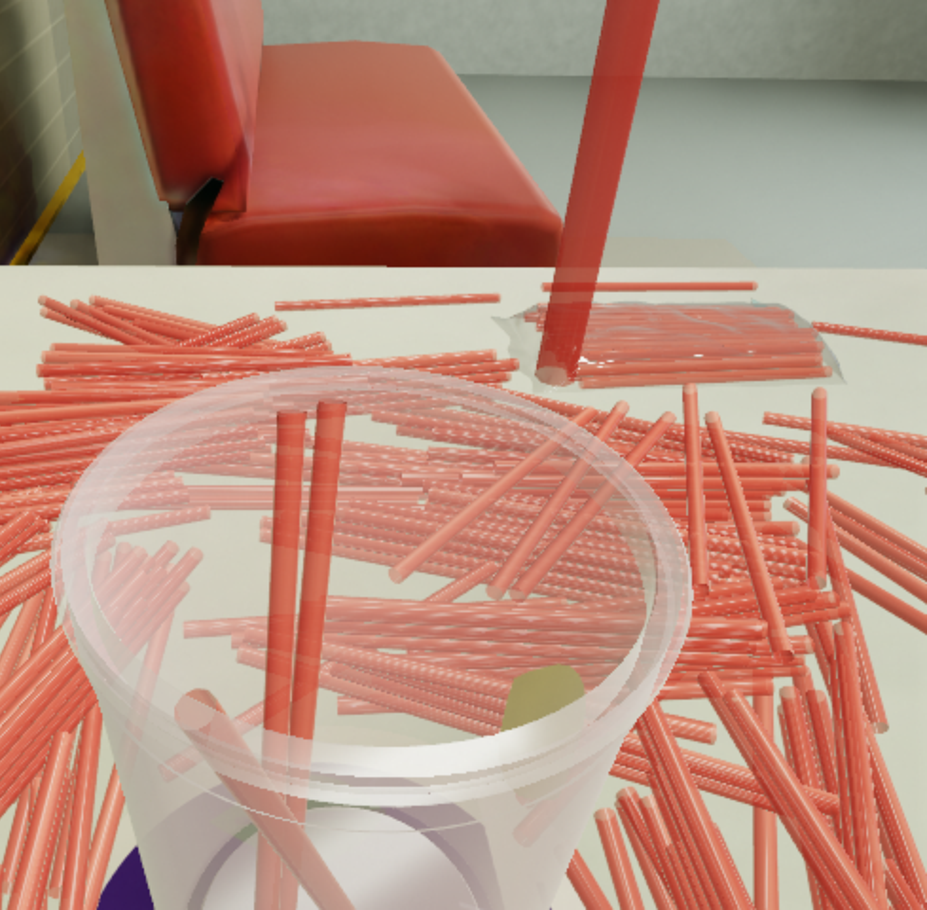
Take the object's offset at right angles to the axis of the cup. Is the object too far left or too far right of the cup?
right
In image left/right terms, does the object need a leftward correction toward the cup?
Yes
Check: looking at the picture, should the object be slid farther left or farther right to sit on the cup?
Farther left
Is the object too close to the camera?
No.
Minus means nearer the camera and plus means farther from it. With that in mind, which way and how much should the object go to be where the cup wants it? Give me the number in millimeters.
-5.6 mm
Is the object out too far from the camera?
Yes
